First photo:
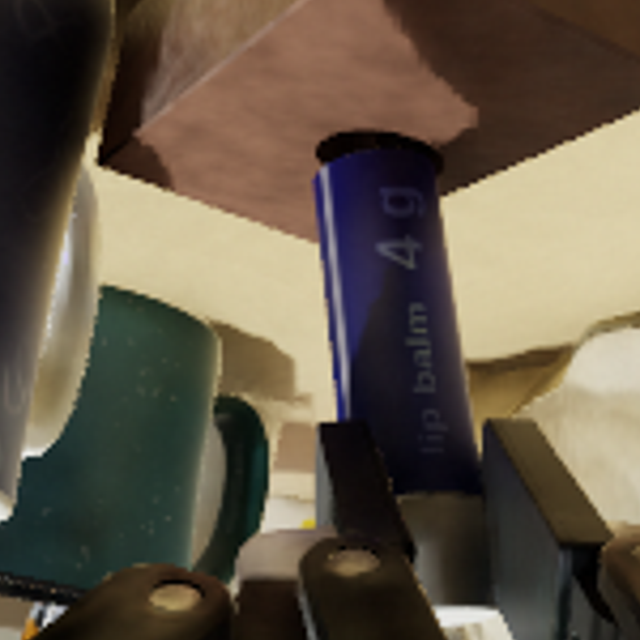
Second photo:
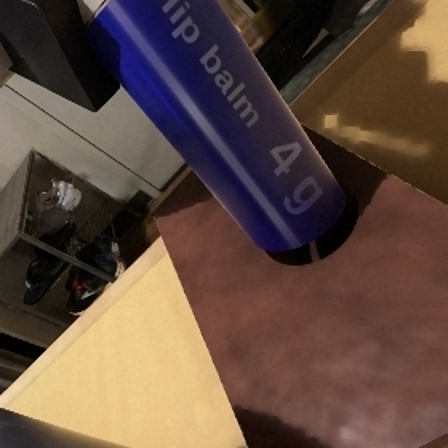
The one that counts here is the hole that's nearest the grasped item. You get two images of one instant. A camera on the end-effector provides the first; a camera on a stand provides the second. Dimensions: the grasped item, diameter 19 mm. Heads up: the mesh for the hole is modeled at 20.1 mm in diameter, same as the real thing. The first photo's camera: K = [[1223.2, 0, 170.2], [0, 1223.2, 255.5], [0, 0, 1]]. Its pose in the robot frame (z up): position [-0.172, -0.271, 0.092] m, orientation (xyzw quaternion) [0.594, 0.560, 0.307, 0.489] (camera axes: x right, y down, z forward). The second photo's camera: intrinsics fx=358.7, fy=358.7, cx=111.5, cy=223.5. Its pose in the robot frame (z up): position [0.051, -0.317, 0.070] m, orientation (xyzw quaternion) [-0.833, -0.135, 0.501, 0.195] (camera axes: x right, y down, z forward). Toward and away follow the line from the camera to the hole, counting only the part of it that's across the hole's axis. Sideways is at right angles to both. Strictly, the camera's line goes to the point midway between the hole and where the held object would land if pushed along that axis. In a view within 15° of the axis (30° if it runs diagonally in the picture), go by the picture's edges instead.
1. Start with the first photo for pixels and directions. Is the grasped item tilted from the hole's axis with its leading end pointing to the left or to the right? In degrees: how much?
left, 13°
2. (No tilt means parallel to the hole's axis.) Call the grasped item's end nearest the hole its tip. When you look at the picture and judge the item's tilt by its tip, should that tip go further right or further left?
The tip should go further right.
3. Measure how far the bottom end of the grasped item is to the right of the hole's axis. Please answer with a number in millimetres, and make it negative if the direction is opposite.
-1
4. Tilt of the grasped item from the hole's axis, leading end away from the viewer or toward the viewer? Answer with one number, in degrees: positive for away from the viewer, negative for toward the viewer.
3
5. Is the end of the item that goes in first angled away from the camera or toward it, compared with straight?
away
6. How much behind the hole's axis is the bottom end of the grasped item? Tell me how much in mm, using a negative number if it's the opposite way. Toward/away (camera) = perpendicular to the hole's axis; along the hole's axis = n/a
0
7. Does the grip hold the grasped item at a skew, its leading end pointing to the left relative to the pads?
yes
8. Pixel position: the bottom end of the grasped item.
(373, 175)
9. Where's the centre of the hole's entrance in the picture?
(379, 159)
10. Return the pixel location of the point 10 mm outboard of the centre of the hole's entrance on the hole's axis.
(371, 217)
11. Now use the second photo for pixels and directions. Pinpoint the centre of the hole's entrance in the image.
(304, 220)
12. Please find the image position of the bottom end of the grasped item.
(294, 216)
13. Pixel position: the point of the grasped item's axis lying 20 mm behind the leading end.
(240, 143)
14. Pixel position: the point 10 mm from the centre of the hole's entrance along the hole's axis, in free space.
(275, 196)
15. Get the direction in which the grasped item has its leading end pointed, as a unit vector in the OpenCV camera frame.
[0.67, 0.66, 0.34]
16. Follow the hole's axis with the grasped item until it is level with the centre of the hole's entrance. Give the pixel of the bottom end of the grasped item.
(302, 222)
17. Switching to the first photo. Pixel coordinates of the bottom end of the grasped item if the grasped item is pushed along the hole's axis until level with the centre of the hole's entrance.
(375, 158)
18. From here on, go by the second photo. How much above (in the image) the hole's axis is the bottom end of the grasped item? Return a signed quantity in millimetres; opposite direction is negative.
-1
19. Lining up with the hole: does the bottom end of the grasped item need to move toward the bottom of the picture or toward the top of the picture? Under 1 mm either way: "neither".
neither
